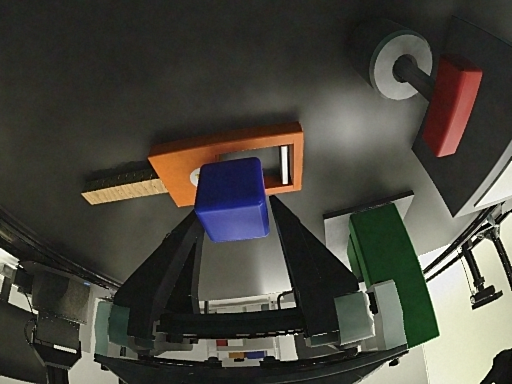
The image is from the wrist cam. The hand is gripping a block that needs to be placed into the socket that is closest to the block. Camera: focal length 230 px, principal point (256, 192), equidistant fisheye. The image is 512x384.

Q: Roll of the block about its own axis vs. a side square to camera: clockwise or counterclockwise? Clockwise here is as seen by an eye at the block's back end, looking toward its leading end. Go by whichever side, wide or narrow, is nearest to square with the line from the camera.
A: counterclockwise
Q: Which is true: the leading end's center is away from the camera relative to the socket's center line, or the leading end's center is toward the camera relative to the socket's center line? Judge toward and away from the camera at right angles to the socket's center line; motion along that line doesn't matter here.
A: toward
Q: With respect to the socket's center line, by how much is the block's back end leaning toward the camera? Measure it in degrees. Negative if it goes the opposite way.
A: 4
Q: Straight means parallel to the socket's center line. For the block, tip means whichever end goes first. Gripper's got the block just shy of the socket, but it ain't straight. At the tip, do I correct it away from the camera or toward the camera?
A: Toward
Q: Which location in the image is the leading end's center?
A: (234, 178)
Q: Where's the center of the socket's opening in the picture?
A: (257, 171)
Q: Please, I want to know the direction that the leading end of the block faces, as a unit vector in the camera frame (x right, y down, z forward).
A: [-0.06, -0.73, 0.68]
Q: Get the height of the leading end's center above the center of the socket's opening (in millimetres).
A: 8.9 mm
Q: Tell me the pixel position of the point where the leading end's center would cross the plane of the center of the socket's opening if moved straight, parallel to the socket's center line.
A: (234, 169)
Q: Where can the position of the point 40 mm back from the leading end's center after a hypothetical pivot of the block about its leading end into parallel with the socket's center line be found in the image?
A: (236, 227)
